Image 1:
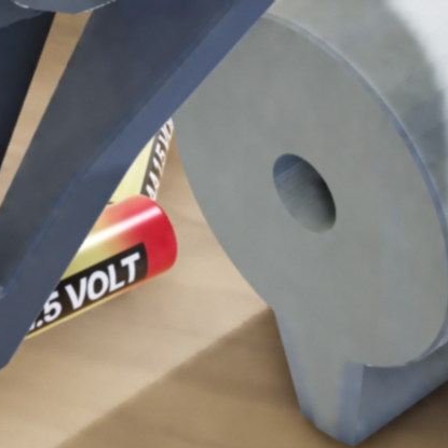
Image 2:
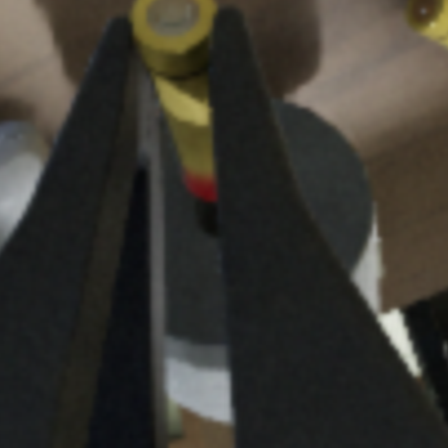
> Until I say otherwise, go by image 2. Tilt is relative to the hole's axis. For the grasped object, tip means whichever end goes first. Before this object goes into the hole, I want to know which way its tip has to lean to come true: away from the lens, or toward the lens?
Toward the lens
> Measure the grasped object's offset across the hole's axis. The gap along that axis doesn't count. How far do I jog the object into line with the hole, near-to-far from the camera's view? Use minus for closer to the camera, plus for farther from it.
+8.2 mm
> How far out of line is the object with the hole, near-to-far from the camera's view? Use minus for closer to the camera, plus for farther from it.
-8.2 mm
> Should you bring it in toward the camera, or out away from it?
Out away from it
